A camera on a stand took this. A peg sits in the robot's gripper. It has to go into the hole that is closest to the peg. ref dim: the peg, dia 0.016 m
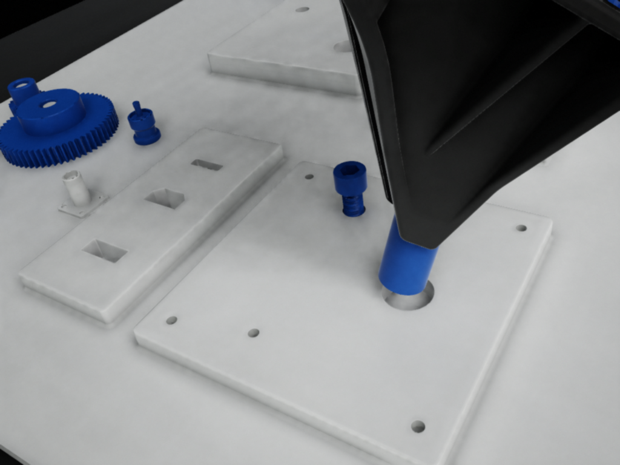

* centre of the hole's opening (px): (407, 291)
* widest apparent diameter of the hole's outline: 52 px
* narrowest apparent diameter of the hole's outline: 37 px
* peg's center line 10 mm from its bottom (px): (408, 256)
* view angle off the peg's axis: 49°
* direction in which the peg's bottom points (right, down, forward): [-0.13, 0.77, 0.62]
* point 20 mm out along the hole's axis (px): (405, 246)
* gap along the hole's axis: 0.54 cm
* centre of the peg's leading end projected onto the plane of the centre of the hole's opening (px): (402, 290)
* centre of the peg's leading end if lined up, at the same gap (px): (407, 279)
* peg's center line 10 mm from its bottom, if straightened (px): (400, 256)
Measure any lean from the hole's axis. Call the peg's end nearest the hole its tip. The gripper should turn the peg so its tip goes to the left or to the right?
So the tip goes to the right.
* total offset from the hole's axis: 0.18 cm
